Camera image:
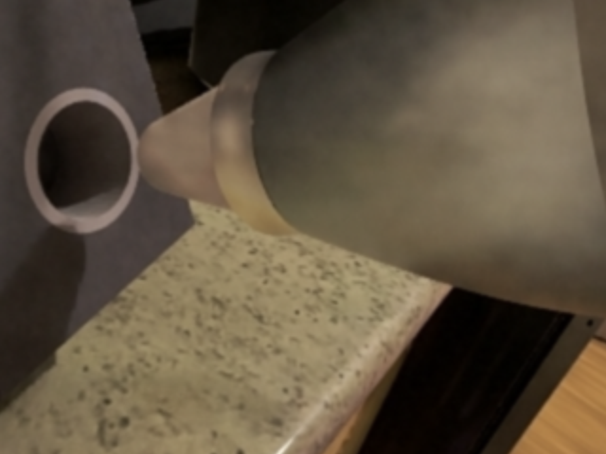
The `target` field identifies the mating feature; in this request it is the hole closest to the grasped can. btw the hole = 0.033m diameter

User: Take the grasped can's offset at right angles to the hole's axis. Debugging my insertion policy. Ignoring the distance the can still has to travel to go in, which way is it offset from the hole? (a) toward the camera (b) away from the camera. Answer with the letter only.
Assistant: b

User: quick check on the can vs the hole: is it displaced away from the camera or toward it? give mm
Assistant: away from the camera, 3 mm

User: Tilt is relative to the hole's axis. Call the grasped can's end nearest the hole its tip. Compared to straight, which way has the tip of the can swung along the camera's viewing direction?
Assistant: Away from the camera

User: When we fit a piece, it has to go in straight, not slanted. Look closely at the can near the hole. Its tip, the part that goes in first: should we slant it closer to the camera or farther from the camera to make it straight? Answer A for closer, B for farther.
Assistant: A

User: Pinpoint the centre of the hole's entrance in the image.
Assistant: (88,159)

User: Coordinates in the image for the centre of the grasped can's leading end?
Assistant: (160,156)

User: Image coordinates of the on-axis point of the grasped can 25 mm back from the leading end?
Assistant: (230,148)

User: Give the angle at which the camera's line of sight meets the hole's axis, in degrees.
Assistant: 40

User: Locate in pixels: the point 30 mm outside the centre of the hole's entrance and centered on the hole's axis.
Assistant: (169,160)

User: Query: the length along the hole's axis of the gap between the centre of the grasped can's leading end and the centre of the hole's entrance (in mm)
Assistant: 24

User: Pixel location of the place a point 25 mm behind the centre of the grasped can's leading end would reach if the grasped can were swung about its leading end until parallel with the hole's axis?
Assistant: (242,156)

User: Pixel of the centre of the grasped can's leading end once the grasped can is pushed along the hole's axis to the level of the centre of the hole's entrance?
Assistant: (96,156)

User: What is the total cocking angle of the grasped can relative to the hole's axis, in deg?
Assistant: 10
